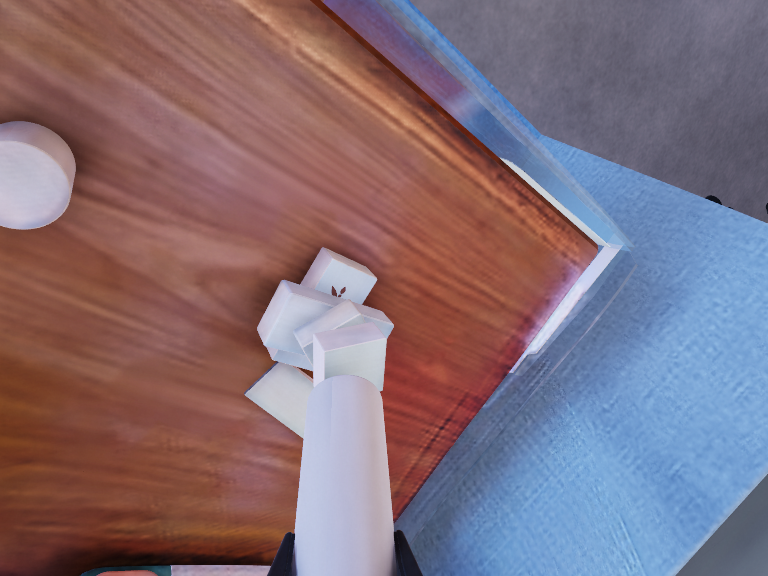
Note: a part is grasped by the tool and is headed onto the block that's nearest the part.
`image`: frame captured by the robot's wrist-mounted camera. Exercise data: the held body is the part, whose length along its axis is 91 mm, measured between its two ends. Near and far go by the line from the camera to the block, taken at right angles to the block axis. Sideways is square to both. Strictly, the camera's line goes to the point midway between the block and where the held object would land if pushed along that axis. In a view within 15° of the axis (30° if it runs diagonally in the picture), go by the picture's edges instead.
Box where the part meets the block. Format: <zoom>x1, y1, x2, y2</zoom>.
<zoom>180, 226, 530, 576</zoom>
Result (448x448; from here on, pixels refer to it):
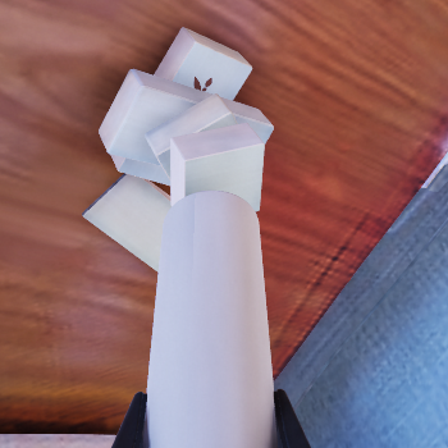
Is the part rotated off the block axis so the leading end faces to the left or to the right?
Right
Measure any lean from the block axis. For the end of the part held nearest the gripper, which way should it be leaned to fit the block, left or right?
right
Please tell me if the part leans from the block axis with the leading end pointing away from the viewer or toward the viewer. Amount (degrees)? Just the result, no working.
9° away
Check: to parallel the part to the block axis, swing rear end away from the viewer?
Yes
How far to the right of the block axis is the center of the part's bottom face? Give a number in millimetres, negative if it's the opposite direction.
-10.3
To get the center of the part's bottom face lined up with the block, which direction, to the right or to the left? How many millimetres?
10.3 mm right
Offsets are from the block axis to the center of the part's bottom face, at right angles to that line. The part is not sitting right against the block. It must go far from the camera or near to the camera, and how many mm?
Far from the camera, by 4.9 mm.
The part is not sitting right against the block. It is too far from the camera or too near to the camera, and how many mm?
Too near to the camera, by 4.9 mm.
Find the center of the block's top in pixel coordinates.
x=224, y=187
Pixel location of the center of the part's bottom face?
x=211, y=226
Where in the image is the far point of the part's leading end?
x=229, y=258
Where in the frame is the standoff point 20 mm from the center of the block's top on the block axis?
x=248, y=224
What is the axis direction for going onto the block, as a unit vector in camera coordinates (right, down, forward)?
[-0.43, -0.46, 0.78]
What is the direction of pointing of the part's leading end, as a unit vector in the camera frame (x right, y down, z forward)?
[-0.08, -0.49, 0.87]
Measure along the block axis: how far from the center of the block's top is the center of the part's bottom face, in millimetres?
16.7 mm
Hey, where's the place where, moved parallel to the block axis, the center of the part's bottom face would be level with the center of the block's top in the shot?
x=192, y=195
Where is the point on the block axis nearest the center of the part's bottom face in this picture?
x=244, y=217
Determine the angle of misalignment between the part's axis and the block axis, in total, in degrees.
21
